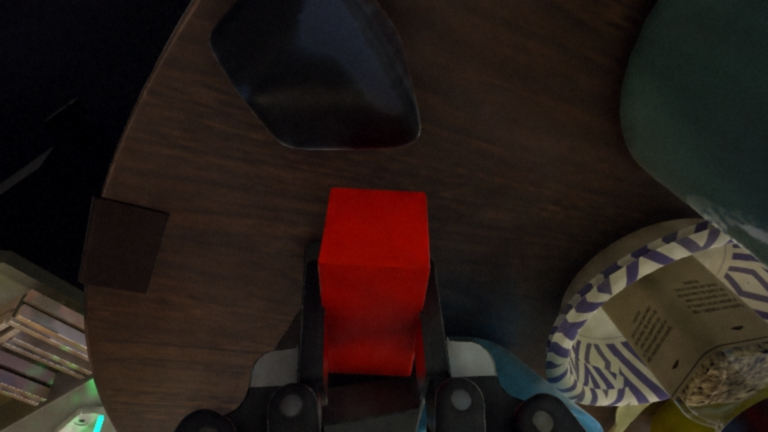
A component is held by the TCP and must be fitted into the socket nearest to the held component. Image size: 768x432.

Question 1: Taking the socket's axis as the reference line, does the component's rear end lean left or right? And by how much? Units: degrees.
0.5° left

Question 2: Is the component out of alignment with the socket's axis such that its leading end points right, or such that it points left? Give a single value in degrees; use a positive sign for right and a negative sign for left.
0.5

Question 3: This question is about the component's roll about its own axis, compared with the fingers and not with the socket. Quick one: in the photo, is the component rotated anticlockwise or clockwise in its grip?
It's rotated clockwise in its grip.

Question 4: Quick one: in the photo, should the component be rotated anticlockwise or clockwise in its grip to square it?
It should be rotated anticlockwise in its grip.

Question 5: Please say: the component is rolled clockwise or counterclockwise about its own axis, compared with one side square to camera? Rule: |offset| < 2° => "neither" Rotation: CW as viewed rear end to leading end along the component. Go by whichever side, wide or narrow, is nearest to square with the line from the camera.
neither

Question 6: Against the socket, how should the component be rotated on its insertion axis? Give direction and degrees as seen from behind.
Anticlockwise 12.5°

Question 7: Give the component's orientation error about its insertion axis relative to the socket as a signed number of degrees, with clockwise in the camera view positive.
12.5°

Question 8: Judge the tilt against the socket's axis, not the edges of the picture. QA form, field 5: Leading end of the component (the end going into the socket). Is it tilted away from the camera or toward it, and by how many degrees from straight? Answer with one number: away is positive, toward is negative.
6.2°
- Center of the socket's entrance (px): [358, 345]
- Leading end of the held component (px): [371, 337]
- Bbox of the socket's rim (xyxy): [315, 308, 406, 388]
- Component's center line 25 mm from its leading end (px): [373, 297]
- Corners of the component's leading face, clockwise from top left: [336, 301], [409, 305], [410, 377], [327, 373]
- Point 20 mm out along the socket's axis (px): [359, 310]
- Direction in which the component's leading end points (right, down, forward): [-0.04, 0.71, 0.70]
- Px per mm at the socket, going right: 2.7
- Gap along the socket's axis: 5.0 mm
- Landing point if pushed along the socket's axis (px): [370, 345]
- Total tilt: 6.3°
